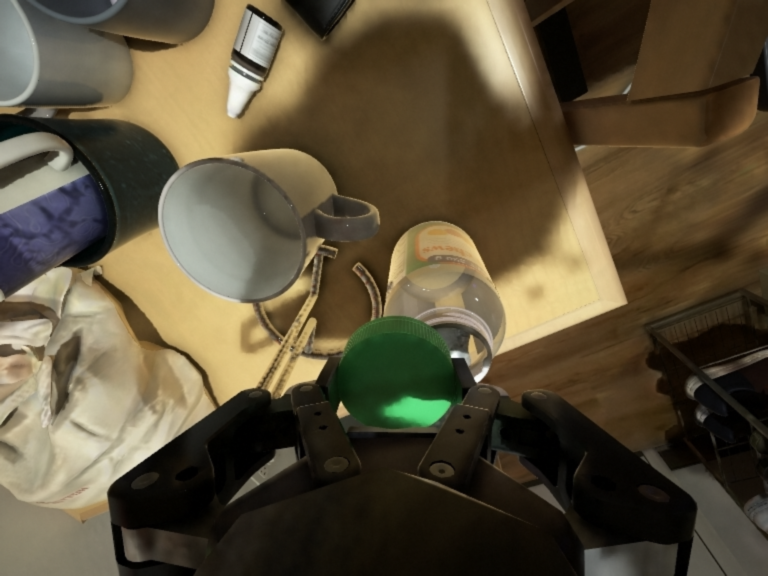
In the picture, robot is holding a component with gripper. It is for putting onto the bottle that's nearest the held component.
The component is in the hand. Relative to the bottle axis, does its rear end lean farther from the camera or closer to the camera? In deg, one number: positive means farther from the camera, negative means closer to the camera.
-7
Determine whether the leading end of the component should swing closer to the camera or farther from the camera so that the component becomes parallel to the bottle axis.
closer
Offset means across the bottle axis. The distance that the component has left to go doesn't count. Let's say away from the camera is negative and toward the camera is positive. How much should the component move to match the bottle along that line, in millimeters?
-5.1 mm
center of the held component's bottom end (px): [396, 365]
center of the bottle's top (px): [448, 359]
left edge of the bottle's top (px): [404, 360]
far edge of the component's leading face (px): [399, 410]
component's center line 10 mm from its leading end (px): [395, 376]
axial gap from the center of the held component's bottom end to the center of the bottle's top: 10.9 mm
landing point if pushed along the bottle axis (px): [397, 353]
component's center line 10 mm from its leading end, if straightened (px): [395, 378]
